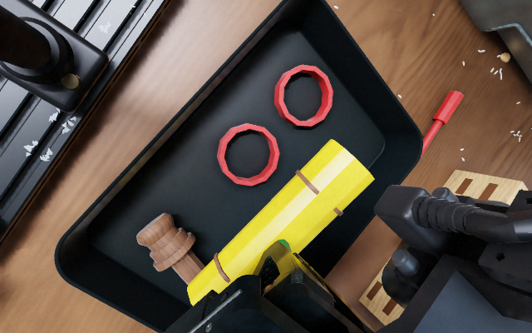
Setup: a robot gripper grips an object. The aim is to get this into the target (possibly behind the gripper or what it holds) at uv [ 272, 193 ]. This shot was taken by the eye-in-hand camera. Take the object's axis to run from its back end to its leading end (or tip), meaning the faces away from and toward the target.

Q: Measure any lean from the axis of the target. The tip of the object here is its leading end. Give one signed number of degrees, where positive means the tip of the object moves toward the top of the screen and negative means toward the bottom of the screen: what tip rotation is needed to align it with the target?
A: -4
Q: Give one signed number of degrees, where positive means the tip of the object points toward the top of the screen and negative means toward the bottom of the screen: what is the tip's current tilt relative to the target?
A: 4
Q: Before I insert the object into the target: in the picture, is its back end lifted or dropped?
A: Dropped
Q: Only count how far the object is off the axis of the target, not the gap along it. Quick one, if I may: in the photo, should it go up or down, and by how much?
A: Up, 24 mm
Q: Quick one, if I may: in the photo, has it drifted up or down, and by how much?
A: Down, 24 mm
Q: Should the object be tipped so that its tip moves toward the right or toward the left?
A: Its tip should move toward the left.
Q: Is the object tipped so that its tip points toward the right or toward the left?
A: Its tip points toward the right.
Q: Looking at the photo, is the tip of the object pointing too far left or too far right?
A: It's pointing too far right.
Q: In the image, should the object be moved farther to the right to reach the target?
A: Yes
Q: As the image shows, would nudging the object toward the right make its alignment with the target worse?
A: No
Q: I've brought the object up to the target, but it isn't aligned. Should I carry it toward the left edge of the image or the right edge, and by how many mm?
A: The right edge, 3 mm
